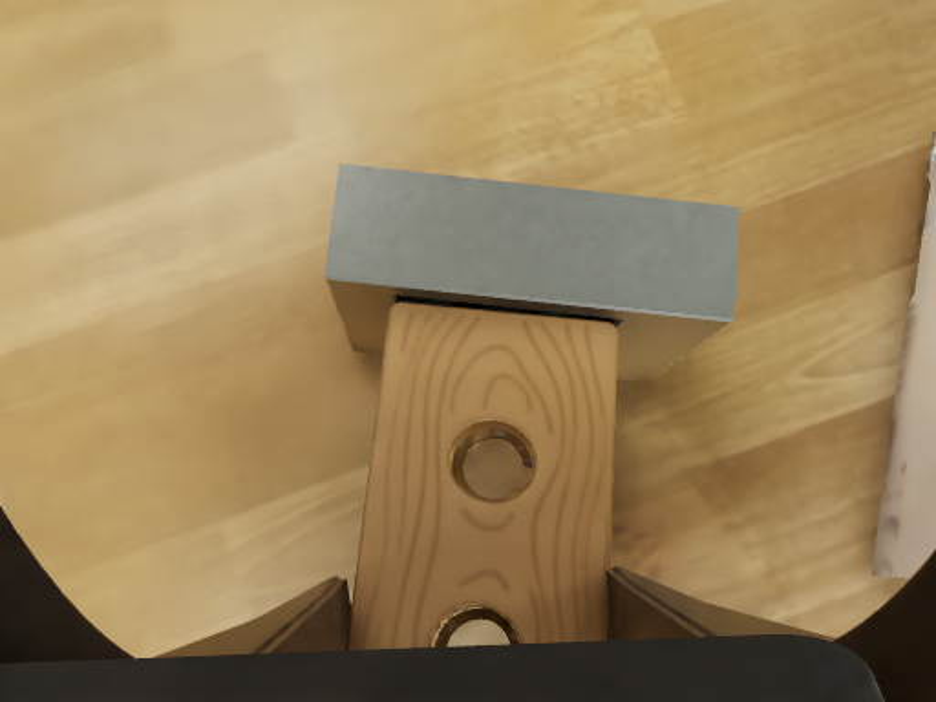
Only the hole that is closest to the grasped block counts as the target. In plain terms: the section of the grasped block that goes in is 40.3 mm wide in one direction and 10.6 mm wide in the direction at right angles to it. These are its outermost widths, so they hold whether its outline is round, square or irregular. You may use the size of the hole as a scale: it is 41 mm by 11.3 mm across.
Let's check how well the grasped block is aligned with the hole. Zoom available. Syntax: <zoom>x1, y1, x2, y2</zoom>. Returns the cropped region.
<zoom>270, 200, 770, 700</zoom>
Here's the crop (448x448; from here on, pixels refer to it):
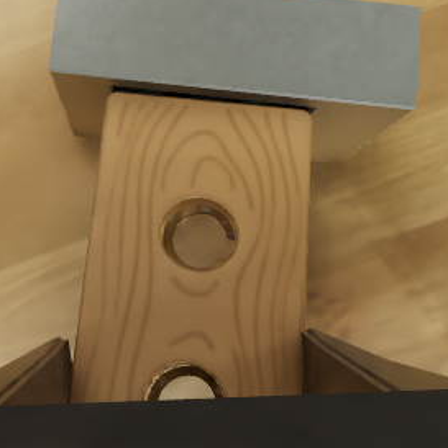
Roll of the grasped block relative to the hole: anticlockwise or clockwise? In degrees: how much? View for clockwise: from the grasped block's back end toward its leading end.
Anticlockwise, 3.6 degrees
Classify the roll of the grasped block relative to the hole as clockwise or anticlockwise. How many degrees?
Anticlockwise, 3.6 degrees
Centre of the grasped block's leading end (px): (208, 104)
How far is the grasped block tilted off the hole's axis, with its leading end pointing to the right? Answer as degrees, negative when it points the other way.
-0.4
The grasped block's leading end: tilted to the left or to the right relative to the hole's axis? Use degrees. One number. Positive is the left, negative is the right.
0.4
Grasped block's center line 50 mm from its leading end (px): (186, 359)
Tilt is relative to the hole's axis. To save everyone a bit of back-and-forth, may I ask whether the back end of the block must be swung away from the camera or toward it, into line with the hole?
Away
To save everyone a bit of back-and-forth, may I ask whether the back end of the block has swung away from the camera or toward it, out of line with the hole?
Toward
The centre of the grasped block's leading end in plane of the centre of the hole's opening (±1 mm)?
Yes
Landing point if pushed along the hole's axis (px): (209, 99)
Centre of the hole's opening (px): (211, 102)
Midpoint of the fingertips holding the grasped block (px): (179, 352)
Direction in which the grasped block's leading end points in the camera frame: [0.09, -0.94, 0.33]
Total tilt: 7.3 degrees
